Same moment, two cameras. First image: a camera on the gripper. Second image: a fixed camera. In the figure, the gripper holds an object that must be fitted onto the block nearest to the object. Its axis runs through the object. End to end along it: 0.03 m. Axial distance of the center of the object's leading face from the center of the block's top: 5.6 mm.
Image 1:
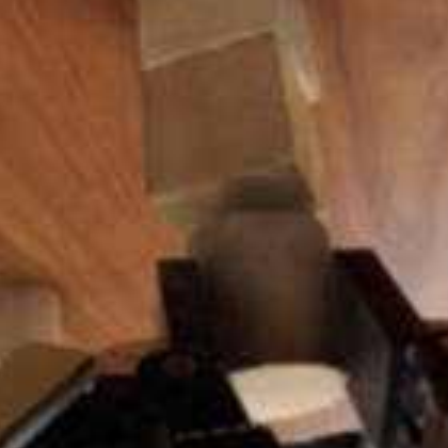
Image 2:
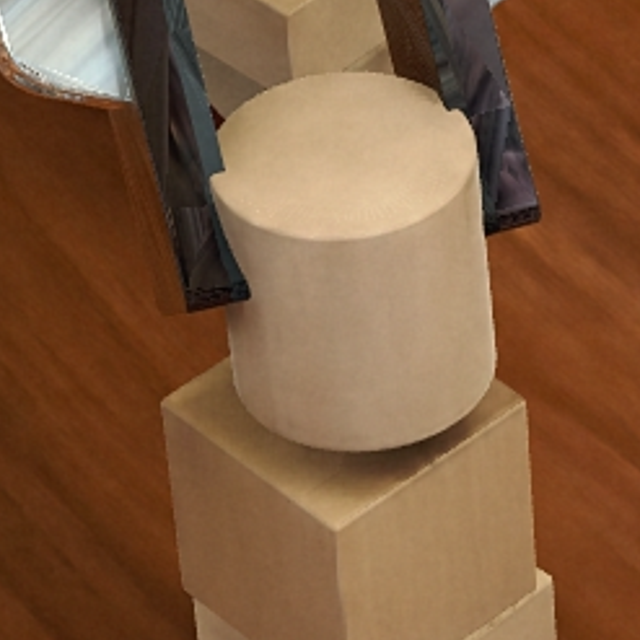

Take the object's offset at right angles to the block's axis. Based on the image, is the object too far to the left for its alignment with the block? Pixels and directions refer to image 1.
No
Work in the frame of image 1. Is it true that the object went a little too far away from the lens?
Yes
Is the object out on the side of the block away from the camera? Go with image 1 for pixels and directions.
Yes
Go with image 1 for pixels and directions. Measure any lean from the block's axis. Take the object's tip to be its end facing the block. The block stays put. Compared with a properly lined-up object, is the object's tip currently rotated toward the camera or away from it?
The tip is rotated 3° away from the camera.
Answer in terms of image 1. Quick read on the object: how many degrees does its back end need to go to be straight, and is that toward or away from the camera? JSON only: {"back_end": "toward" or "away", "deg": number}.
{"back_end": "away", "deg": 3}
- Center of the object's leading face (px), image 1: [256, 246]
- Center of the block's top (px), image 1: [243, 215]
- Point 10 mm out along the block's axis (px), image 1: [248, 263]
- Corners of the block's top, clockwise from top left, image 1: [143, 200], [295, 161], [333, 229], [198, 261]
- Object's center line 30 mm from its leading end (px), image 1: [273, 394]
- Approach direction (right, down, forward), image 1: [-0.05, -0.83, 0.56]
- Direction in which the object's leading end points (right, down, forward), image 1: [-0.05, -0.80, 0.60]
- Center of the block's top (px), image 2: [342, 398]
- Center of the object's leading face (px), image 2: [365, 368]
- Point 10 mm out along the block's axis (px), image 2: [337, 330]
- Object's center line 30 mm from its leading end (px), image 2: [342, 150]
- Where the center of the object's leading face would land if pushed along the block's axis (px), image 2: [368, 405]
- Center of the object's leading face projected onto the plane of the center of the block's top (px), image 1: [253, 220]
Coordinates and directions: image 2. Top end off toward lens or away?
away
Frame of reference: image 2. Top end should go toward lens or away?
toward
